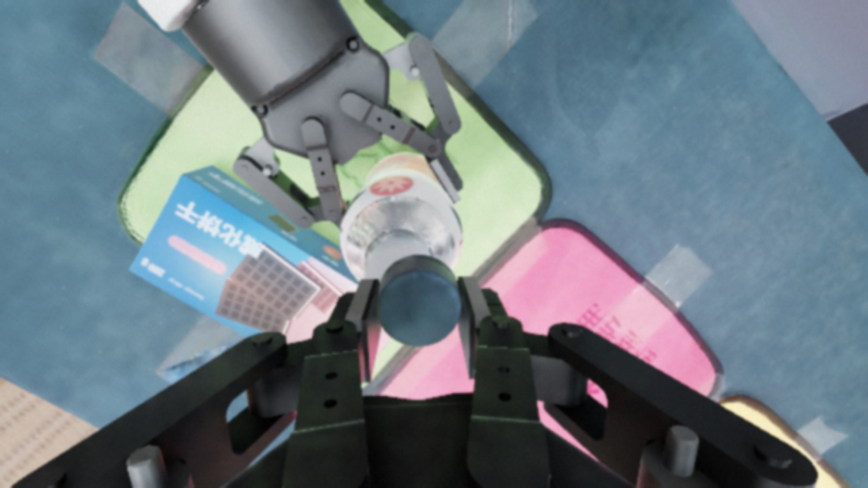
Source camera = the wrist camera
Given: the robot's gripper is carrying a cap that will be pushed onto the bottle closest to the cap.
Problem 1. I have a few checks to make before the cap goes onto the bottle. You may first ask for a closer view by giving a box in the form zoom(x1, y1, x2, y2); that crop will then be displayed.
zoom(300, 190, 490, 380)
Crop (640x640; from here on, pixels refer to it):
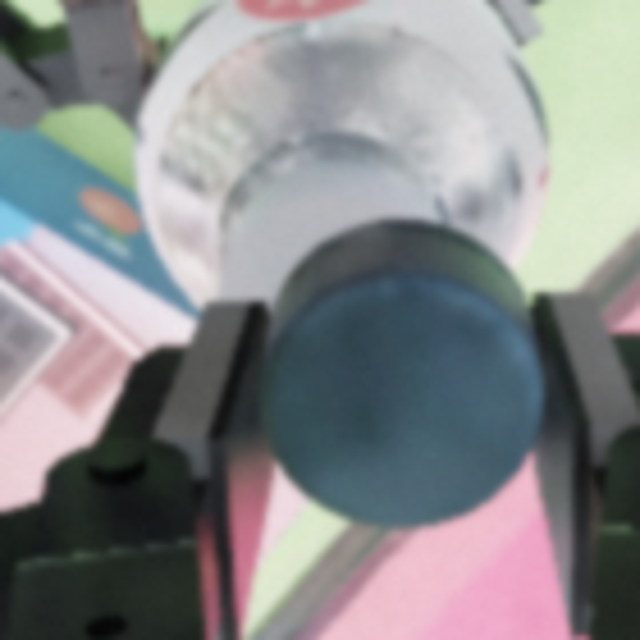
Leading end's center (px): [401, 342]
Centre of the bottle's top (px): [329, 302]
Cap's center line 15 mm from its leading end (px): [402, 399]
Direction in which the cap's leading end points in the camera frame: [-0.04, -0.29, 0.95]
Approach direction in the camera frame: [-0.04, -0.29, 0.95]
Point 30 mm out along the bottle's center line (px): [316, 415]
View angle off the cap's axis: 24°
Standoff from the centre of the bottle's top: 4 mm
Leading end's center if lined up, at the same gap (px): [327, 315]
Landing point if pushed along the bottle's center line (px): [401, 328]
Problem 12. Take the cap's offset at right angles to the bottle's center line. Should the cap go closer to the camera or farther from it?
Closer
